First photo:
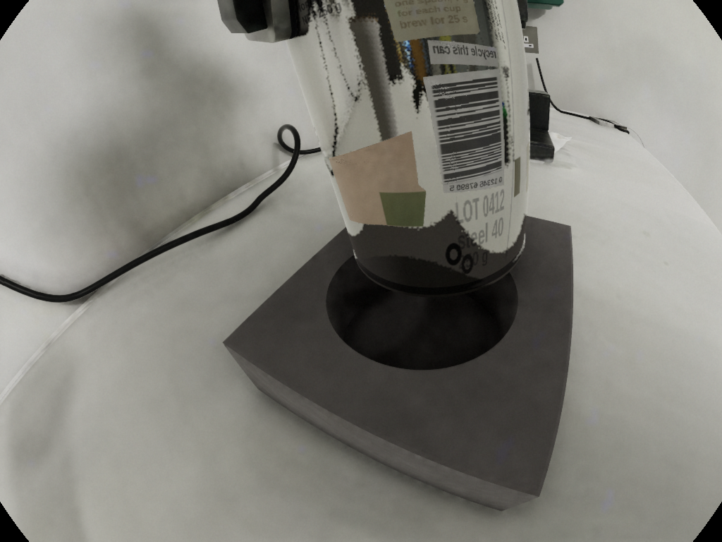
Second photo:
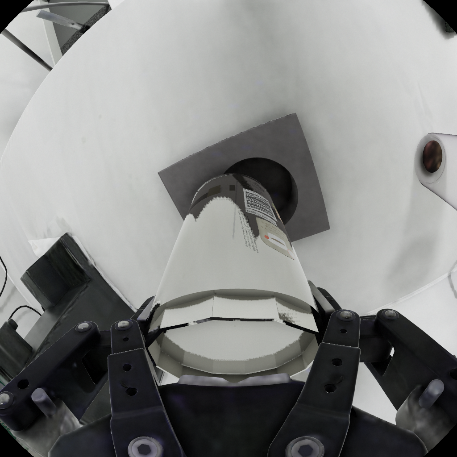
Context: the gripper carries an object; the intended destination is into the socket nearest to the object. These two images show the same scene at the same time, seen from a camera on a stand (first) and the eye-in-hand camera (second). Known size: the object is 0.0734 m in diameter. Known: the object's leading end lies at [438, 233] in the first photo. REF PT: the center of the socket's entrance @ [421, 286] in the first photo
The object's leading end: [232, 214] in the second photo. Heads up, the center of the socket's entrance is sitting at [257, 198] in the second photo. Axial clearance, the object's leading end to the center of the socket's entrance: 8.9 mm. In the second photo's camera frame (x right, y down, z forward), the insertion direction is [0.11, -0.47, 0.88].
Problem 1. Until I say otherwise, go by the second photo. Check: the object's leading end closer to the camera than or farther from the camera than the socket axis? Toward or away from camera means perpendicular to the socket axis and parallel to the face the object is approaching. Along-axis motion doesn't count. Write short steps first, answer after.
The second photo: leading end at [232, 214], socket at [257, 198]
The first photo: leading end at [438, 233], socket at [421, 286]
Let g be the gap along the axis, d the offset away from the second photo's camera, and s the offset to the right in the second photo
s ≈ -20.6 mm
In the second photo it looks 12.1 mm out along the axis: 0.34 g + 0.93 d + 0.15 s = 12.1
In the first photo it looks 22.2 mm out along the axis: 0.74 g + 0.52 d - 0.43 s = 22.2
Solving: g = 8.8 mm, d = 13.1 mm
Answer: farther
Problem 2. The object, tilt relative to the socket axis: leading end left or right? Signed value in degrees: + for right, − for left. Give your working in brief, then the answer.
Leading end at [232, 214]
50 mm back along its center line: [233, 246]
If it were straight, that would be at [225, 244]
The difference has a component of 7.6 px right
At about 1.5 px/mm, that's 7.6 / 1.5 = 5.1 mm
Its rear end leans asin(5.1 / 50) = 6° that way, so its leading end points left
Answer: -6
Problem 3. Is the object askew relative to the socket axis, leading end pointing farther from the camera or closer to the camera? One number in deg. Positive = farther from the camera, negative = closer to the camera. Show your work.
If it were straight, the object would be seen about 25° from end-on
It's seen about 26° from end-on
Its rear end leans 26 - 25 = 1° farther from the camera, so its leading end points closer to the camera
Answer: -1
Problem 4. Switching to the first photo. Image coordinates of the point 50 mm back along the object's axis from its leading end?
[421, 115]
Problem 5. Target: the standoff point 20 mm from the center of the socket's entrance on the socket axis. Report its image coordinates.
[421, 242]
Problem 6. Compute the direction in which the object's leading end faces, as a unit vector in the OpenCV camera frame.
[0.24, 0.74, 0.63]
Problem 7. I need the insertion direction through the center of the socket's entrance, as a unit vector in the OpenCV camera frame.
[0.14, 0.77, 0.62]
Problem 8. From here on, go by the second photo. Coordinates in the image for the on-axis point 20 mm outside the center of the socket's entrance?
[257, 207]
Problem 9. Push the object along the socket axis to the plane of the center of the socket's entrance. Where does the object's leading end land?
[233, 210]
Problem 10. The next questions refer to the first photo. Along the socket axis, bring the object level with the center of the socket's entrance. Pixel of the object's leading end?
[438, 250]
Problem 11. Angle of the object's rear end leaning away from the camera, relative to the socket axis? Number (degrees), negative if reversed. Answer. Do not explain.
-3
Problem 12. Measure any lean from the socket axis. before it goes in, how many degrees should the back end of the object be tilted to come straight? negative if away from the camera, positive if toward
-3°
